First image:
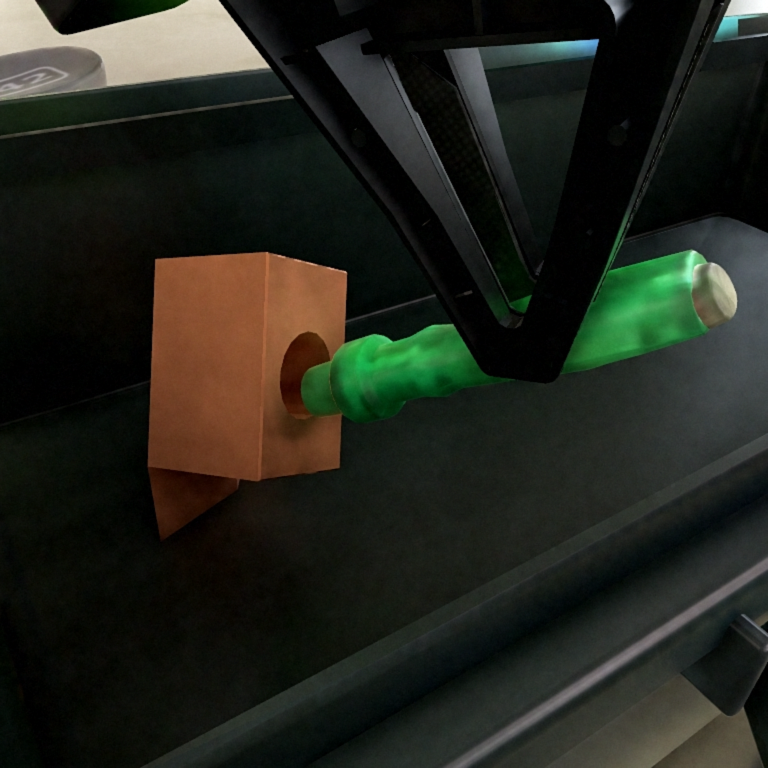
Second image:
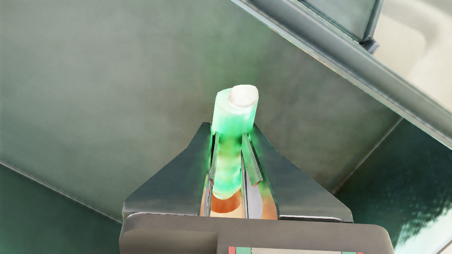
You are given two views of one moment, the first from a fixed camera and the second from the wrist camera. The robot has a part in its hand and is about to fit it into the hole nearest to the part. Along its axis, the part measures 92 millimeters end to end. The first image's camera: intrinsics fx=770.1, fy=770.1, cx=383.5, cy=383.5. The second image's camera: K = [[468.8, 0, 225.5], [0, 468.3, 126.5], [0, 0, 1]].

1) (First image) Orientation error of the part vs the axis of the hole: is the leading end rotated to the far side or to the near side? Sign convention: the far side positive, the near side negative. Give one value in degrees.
9
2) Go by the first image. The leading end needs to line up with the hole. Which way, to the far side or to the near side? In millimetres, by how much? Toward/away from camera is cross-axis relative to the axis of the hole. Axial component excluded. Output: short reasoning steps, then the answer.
The first image: leading end at (316, 392), hole at (306, 375)
The second image: leading end at (223, 189), hole at (223, 198)
Let g be the gap along the axis, d the offset away from the first image's camera, and s the offset downward in the first image
s ≈ 3.8 mm
In the first image it looks 2.5 mm out along the axis: 0.8 g + 0.6 d - 0.01 s = 2.5
In the second image it looks -0.1 mm across the axis (right is positive): -0.88 d + 0.48 s = -0.1
Solving: g = 1.5 mm, d = 2.2 mm
Final answer: 2.2 mm to the near side
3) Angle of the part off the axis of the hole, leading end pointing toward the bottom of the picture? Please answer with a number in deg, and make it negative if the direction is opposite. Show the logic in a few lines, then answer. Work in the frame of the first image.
Leading end at (316, 392)
50 mm back along its center line: (500, 341)
If it were straight, that would be at (521, 404)
The difference has a component of 60.7 px toward the top of the picture
At about 5.14 px/mm, that's 60.7 / 5.14 = 11.8 mm
Its tail end leans asin(11.8 / 50) = 14° that way, so its leading end points toward the bottom of the picture
Final answer: 14
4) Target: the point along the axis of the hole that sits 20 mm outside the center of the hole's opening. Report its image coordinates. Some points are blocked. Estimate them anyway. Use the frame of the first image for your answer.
(380, 378)
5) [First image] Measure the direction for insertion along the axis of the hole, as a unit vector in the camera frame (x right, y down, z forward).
[-0.86, -0.04, 0.52]
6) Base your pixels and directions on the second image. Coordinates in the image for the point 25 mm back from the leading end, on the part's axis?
(226, 170)
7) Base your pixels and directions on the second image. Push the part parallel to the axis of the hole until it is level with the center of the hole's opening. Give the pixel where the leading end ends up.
(223, 191)
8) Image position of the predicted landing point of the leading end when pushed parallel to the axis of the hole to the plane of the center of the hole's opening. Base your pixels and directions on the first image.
(311, 392)
